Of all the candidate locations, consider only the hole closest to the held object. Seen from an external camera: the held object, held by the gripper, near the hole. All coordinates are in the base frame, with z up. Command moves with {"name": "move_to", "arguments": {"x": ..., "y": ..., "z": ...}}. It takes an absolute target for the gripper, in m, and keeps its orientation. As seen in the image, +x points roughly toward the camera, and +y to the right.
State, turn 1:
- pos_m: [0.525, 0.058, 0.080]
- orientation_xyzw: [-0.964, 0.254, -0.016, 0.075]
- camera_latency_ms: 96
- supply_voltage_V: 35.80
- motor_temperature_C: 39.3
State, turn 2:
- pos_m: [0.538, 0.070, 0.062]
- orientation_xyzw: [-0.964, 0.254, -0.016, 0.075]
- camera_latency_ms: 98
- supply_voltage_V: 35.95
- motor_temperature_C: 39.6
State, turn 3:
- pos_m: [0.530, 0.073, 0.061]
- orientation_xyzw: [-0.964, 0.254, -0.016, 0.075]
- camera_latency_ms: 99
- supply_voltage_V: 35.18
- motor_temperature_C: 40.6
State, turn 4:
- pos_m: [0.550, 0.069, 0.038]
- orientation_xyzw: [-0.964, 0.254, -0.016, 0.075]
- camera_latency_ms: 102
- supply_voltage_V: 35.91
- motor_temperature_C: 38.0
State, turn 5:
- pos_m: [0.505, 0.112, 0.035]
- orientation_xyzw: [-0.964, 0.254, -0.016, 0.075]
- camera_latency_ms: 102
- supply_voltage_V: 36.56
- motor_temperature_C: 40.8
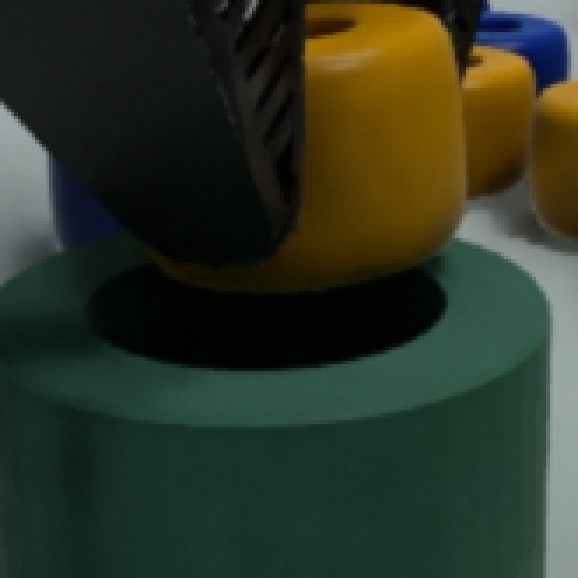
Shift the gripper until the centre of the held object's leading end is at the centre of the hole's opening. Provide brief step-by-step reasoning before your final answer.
Now at [0.505, 0.112, 0.035]
Move by [0.009, -0.004, -0.001]
x: 0.505 + 0.009 = 0.514
y: 0.112 - 0.004 = 0.108
z: 0.035 - 0.001 = 0.034
Answer: {"name": "move_to", "arguments": {"x": 0.514, "y": 0.108, "z": 0.034}}

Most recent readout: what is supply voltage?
36.56 V
